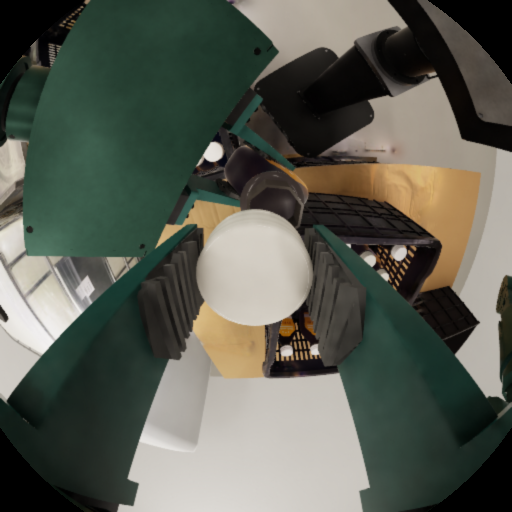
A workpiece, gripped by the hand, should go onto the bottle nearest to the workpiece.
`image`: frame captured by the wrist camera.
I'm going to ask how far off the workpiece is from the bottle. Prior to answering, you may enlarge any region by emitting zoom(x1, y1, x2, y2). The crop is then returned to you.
zoom(190, 170, 350, 330)
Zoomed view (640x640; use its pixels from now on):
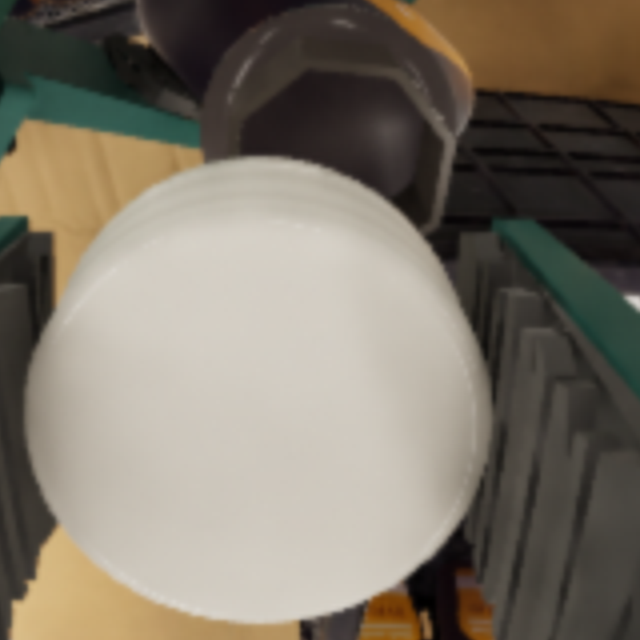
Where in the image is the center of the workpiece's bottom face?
(259, 348)
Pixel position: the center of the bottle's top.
(340, 172)
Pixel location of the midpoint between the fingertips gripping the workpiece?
(258, 339)
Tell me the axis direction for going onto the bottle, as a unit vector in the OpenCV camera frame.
[0.01, -0.51, 0.86]
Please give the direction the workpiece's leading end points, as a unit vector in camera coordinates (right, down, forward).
[0.00, -0.40, 0.92]
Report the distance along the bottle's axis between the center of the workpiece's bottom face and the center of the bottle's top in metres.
0.036 m
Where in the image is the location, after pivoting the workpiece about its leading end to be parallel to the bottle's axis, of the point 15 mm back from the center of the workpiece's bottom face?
(256, 446)
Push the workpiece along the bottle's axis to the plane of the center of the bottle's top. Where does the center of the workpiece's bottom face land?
(264, 206)
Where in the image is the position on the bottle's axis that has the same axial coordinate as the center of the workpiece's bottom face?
(366, 302)
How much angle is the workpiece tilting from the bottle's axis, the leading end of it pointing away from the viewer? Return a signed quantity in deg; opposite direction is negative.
+7
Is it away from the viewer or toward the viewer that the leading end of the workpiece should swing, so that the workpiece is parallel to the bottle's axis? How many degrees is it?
toward, 7°
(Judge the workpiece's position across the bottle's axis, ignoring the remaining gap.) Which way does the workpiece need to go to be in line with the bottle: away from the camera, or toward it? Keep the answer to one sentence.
It needs to go toward the camera.
